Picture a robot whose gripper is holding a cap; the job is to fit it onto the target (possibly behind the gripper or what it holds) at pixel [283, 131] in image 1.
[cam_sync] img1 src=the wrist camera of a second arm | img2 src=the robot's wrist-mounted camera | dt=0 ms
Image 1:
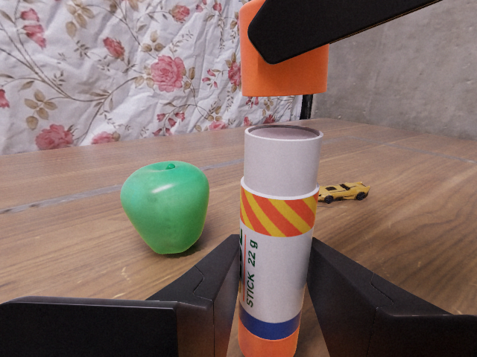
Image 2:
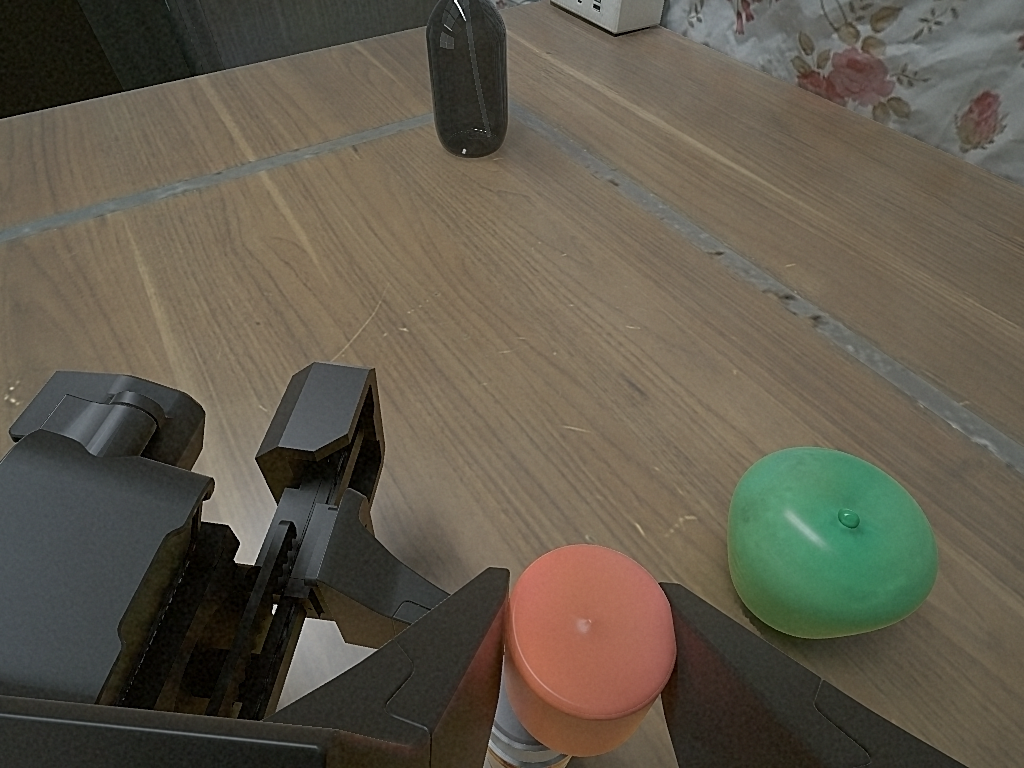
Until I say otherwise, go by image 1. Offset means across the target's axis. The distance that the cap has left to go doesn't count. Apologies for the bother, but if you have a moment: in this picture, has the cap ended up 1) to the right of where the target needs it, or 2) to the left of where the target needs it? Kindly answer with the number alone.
2

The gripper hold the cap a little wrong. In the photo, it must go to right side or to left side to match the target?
Right side

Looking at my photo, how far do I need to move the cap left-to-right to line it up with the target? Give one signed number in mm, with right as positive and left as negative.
+1 mm

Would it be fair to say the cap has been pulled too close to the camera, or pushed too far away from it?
pushed

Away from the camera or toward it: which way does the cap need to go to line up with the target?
toward

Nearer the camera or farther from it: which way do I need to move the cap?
Nearer the camera.

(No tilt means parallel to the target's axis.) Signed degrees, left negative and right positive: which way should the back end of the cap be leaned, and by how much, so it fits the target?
+4°

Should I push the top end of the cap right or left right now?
Right
